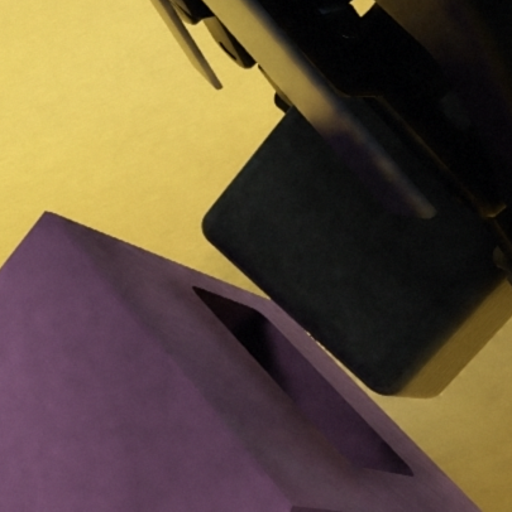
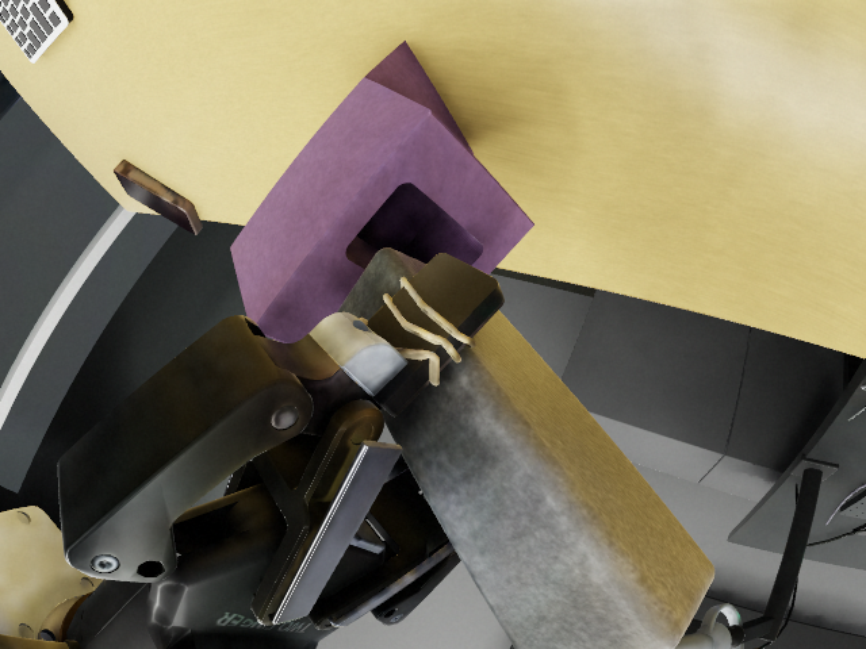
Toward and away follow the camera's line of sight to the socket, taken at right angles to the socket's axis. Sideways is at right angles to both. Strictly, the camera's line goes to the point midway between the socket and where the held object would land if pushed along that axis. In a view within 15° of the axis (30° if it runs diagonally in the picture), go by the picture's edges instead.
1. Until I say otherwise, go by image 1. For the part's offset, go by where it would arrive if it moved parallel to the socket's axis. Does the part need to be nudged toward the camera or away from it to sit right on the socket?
Away from it

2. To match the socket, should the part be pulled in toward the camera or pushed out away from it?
Pushed out

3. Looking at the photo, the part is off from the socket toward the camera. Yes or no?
Yes

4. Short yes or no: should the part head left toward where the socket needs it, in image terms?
No

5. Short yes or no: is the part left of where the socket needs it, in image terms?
Yes
